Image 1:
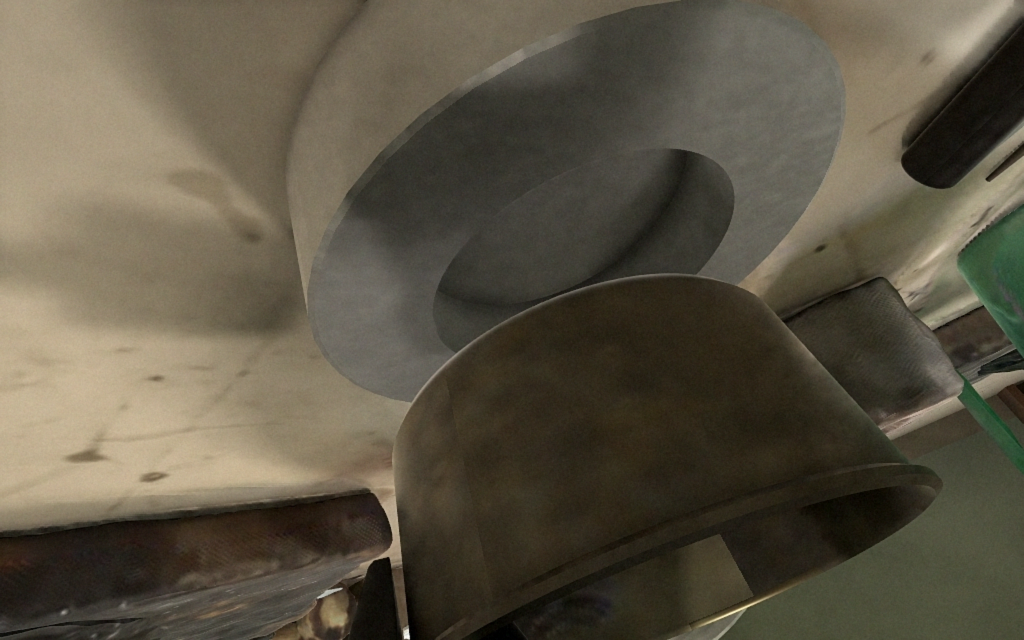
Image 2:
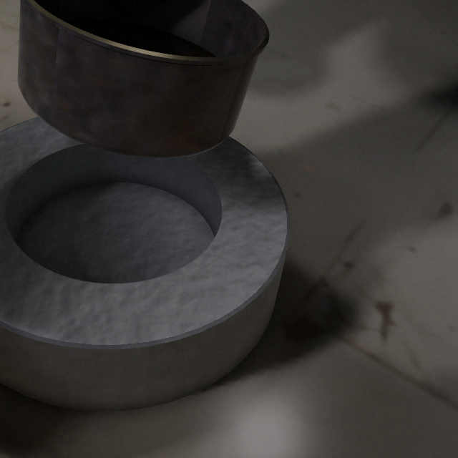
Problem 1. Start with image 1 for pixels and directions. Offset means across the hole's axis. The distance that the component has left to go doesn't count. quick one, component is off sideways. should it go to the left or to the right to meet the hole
to the right
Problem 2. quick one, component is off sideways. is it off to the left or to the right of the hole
to the left
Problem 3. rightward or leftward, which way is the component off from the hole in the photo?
leftward
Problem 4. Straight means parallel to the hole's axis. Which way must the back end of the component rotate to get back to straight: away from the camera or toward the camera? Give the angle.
Away from the camera, 10.6°
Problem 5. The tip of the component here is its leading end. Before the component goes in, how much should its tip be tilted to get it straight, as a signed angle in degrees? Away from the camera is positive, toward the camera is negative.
-10.6°
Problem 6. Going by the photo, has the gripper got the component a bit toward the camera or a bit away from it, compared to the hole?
A bit toward the camera, 12.6 mm.
